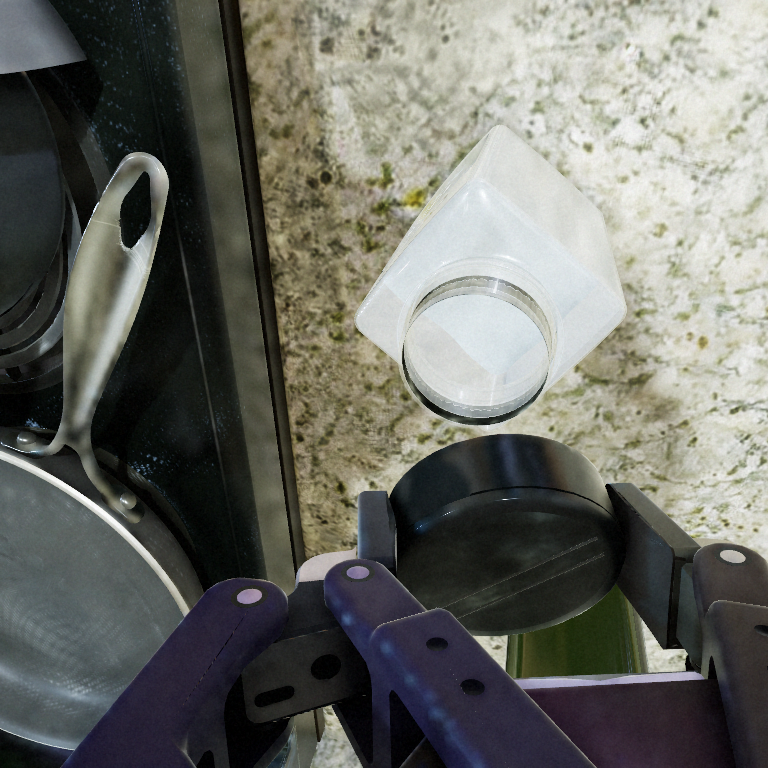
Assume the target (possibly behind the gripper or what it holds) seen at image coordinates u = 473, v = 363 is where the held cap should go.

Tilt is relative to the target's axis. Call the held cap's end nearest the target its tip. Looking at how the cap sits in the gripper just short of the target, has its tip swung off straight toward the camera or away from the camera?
Its tip has swung 10.4° toward the camera.

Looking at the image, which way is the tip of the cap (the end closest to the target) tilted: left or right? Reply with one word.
left

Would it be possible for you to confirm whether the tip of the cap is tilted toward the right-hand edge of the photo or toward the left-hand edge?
It is tilted toward the left-hand edge.

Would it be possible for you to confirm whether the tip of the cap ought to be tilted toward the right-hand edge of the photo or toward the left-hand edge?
It ought to be tilted toward the right-hand edge.

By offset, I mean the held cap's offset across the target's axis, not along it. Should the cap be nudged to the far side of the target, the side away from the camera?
No

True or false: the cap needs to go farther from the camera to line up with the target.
False

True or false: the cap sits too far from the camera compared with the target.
True

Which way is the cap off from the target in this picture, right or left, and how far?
Right, 11.9 mm

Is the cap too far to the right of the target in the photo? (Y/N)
Y
